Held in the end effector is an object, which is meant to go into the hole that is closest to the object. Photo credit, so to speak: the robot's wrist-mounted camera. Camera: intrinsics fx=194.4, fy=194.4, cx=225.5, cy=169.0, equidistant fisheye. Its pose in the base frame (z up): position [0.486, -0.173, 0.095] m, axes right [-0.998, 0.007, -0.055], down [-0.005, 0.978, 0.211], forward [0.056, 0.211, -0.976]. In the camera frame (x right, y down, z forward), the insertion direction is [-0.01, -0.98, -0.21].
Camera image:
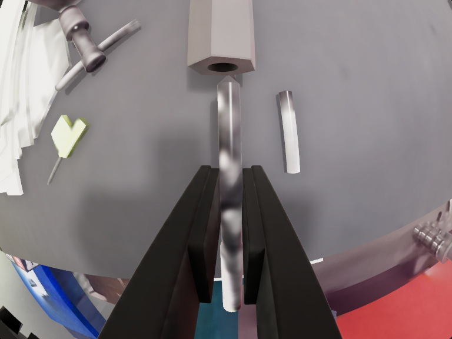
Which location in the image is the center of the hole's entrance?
x=222, y=67
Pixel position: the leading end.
x=228, y=75
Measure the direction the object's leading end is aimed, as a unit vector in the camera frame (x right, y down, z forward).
[-0.02, -0.98, -0.21]
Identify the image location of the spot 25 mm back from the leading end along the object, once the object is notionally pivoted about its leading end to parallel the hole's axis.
x=228, y=144
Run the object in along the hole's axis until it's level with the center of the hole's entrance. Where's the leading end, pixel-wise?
x=228, y=66
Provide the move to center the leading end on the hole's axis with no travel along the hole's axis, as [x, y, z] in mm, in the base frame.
[2.1, 0.0, -1.5]
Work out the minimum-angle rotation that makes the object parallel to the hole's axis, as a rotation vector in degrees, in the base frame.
[0, 0, -1]
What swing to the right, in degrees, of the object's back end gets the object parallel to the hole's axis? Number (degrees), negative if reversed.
-1
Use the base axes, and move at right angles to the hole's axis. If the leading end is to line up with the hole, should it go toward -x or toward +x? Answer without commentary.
+x
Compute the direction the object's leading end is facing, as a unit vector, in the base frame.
[0.02, -1.00, 0.00]
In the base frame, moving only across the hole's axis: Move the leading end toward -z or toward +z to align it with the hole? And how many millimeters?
1.5 mm -z
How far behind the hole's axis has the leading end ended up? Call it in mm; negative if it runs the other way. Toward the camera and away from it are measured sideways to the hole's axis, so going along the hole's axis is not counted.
-1.6
